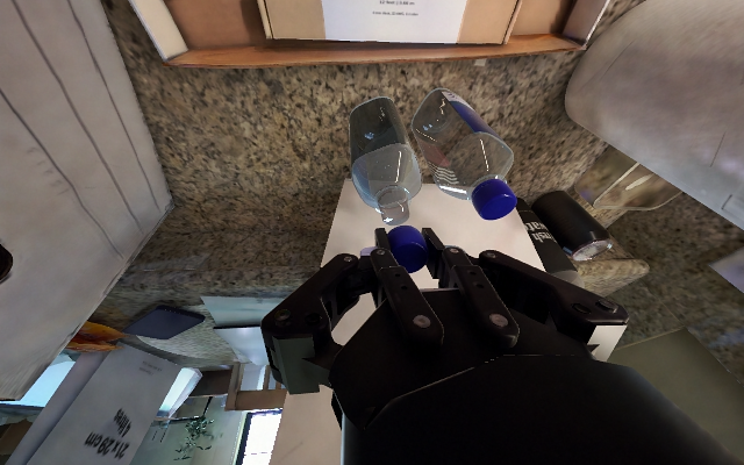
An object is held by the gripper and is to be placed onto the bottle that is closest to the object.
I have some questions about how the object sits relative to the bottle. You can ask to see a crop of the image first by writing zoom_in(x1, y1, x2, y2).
zoom_in(330, 180, 450, 300)
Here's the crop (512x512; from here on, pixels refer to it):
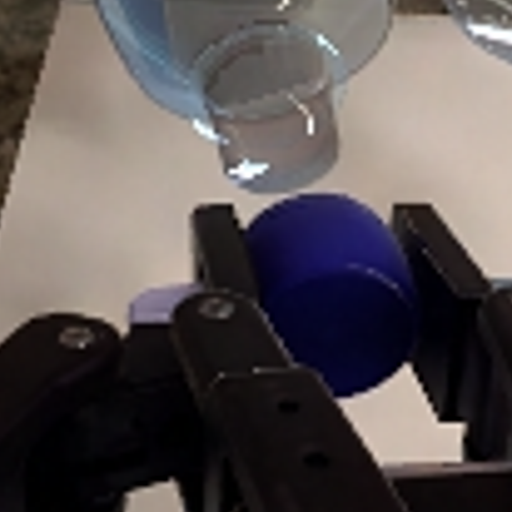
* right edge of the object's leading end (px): [392, 240]
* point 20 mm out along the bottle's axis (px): [298, 233]
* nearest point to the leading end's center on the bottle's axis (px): [302, 255]
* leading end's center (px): [311, 259]
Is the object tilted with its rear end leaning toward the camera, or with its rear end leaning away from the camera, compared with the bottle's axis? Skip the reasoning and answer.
toward
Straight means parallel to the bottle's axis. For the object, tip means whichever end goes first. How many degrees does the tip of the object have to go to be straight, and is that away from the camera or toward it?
15.3°, toward the camera
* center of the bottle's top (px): [280, 155]
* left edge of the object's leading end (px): [231, 277]
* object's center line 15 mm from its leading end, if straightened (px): [327, 329]
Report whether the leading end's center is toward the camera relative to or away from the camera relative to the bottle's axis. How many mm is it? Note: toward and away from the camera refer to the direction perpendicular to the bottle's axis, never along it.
1.4 mm away
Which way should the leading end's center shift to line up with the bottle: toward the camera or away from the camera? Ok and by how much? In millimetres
1.4 mm toward
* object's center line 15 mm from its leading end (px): [325, 312]
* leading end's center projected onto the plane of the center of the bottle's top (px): [288, 158]
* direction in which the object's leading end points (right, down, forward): [-0.04, -0.55, 0.83]
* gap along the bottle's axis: 25.0 mm
